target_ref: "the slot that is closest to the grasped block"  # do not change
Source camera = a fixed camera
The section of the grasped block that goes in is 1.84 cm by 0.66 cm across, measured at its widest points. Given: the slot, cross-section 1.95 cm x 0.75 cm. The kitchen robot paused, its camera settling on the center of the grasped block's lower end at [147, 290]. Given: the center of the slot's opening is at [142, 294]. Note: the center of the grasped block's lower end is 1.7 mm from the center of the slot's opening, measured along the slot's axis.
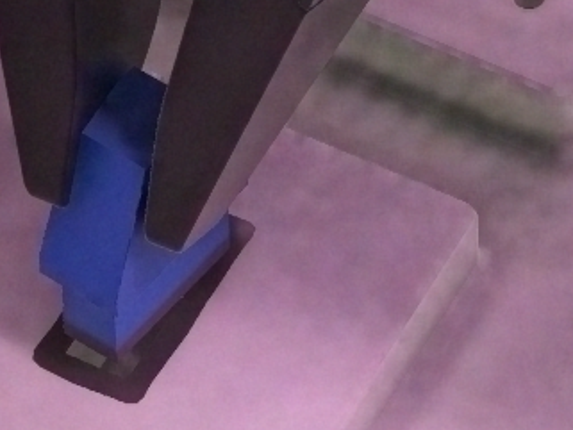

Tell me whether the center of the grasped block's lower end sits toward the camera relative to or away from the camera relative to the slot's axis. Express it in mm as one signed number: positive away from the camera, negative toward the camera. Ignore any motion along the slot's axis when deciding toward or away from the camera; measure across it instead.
-0.8
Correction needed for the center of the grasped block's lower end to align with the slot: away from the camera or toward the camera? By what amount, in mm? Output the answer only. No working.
Away, 0.8 mm
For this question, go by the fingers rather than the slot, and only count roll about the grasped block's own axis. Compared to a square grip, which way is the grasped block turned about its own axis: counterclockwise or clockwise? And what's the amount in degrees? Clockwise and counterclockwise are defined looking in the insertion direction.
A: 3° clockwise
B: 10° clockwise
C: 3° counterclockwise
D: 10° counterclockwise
B
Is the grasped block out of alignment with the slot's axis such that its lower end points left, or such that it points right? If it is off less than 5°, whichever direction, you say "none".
none
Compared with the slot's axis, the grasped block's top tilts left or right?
Right
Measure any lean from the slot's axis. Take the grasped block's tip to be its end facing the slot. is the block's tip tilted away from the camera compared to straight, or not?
no
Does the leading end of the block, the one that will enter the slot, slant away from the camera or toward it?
toward
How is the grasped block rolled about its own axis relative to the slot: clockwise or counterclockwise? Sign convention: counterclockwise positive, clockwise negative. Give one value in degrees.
-8
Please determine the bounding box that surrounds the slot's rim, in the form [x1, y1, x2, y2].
[60, 208, 223, 380]
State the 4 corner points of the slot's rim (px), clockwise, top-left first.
[157, 208], [223, 236], [127, 380], [60, 352]
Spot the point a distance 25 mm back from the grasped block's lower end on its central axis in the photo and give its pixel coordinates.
[140, 123]
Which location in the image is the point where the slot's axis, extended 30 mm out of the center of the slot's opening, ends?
[124, 112]
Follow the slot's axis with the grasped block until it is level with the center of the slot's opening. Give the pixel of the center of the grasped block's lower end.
[148, 299]
